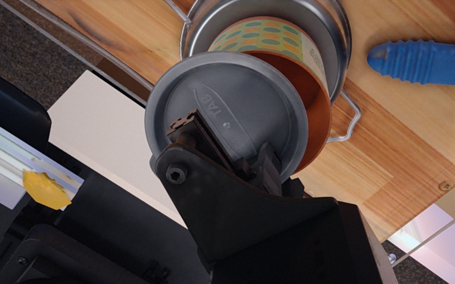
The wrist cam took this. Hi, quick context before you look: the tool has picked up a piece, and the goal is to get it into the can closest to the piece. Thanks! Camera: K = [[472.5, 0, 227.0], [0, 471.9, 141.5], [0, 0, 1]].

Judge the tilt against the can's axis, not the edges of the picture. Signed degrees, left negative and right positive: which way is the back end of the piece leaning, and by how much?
-3°

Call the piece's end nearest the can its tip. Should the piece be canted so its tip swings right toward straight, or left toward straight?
Left

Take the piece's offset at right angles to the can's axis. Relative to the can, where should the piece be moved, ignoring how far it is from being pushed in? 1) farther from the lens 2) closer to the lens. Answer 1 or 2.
1

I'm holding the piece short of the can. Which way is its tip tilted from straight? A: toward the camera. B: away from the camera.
B

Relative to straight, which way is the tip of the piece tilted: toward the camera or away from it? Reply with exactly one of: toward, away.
away

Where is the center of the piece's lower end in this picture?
[226, 125]

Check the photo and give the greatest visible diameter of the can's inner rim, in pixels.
143

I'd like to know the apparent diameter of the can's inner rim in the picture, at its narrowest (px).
126

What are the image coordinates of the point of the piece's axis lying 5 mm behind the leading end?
[225, 130]

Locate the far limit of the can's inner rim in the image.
[248, 179]

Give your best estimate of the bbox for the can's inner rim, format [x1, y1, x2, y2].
[187, 53, 328, 179]

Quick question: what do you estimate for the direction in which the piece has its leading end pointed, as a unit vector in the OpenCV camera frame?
[0.14, -0.46, 0.88]

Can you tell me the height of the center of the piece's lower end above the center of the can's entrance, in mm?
9.6

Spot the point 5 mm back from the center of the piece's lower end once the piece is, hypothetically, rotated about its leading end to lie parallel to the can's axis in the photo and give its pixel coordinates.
[225, 130]

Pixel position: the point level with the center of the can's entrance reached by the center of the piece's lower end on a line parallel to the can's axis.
[228, 114]

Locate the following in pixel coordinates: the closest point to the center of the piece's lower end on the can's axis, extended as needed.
[256, 131]
